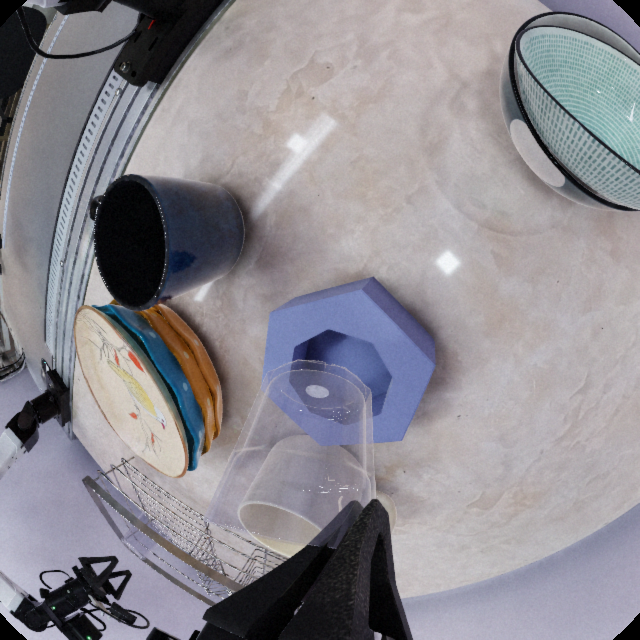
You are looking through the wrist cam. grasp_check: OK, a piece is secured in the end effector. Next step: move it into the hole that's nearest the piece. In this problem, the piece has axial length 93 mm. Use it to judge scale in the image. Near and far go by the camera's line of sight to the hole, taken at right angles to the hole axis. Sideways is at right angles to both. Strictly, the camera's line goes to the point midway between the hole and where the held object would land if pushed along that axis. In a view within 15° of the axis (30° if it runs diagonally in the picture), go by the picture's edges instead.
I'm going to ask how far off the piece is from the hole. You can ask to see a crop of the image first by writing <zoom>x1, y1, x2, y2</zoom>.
<zoom>120, 190, 490, 560</zoom>
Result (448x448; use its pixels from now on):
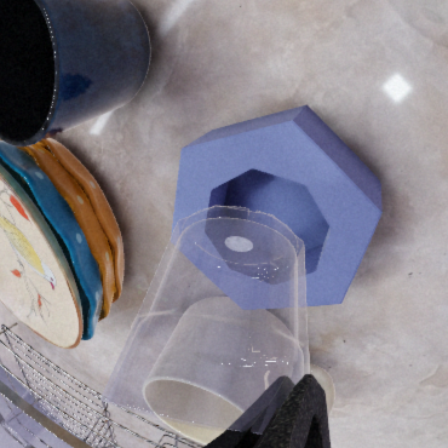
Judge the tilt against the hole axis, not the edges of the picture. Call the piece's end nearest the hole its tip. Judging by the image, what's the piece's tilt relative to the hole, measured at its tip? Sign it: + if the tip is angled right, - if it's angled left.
-19°
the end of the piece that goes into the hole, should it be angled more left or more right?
right
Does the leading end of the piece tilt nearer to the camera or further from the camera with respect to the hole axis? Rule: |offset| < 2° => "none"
Nearer
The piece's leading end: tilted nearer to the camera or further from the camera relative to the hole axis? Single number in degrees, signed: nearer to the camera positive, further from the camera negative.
20
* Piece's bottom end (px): (239, 240)
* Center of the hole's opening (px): (264, 231)
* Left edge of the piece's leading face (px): (183, 223)
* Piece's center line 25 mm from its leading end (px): (231, 284)
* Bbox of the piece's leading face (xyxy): [182, 204, 298, 267]
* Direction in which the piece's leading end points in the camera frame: [0.15, -0.71, 0.69]
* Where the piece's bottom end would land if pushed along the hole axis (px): (248, 227)
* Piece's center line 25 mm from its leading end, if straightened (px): (221, 267)
